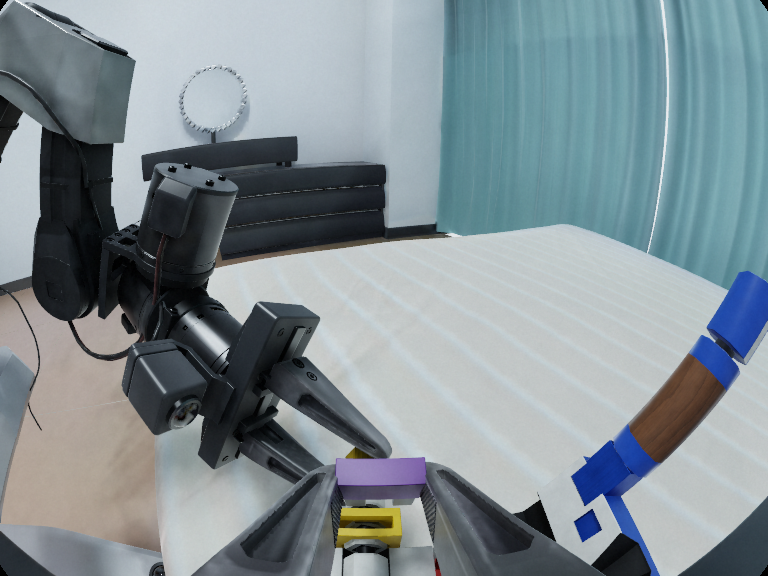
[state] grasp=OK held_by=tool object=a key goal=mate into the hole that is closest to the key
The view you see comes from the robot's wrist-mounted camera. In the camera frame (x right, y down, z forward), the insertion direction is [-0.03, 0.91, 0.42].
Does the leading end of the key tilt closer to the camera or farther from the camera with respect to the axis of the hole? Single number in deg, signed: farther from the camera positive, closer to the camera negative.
16
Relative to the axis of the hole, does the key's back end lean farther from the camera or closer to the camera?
Closer
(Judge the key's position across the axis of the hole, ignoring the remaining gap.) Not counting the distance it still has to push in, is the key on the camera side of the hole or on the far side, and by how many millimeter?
On the camera side, 3.7 mm.
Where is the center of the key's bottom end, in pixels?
(378,502)
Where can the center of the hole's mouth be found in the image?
(365,522)
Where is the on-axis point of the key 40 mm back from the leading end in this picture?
(380,474)
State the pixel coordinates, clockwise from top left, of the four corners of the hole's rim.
(337,515), (392,516), (393,528), (337,527)
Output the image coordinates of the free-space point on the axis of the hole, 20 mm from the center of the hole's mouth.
(364,503)
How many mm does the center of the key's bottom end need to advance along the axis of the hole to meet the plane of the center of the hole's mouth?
27.5 mm
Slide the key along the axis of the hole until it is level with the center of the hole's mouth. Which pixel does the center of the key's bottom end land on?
(377,529)
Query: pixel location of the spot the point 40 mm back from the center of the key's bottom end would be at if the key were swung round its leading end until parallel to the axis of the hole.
(381,440)
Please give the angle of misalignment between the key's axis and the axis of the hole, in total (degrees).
16°
